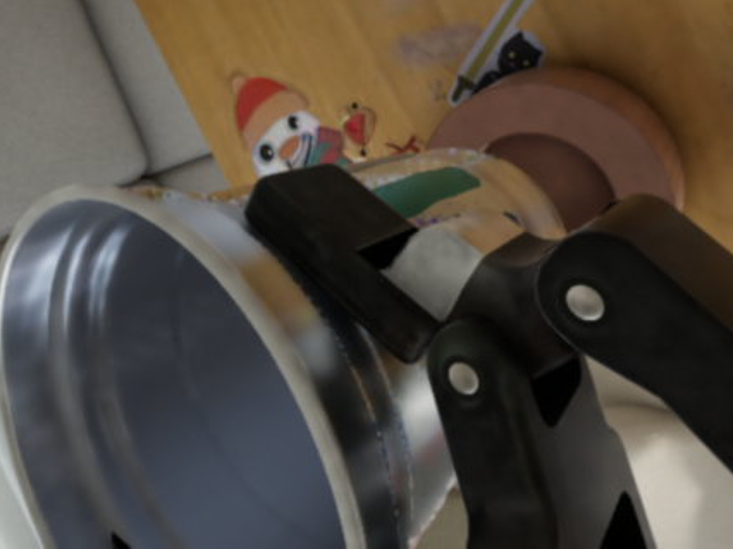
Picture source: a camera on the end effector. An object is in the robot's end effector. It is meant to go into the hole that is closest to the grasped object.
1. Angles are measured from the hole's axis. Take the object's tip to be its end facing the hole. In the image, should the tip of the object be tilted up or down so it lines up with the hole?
up
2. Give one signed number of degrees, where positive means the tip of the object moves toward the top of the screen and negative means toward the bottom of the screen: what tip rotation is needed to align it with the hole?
6
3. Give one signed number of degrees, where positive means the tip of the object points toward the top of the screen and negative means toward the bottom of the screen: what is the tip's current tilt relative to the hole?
-6
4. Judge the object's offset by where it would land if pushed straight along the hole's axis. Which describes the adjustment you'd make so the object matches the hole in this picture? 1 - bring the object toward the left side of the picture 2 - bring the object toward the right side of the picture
1
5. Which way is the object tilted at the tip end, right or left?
Right
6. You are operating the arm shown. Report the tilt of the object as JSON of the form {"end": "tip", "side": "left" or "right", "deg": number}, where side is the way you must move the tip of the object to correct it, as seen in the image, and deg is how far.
{"end": "tip", "side": "left", "deg": 7}
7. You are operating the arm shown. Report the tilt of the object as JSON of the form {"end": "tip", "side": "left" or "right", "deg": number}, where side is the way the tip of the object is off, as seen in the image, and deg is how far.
{"end": "tip", "side": "right", "deg": 7}
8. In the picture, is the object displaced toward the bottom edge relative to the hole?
No
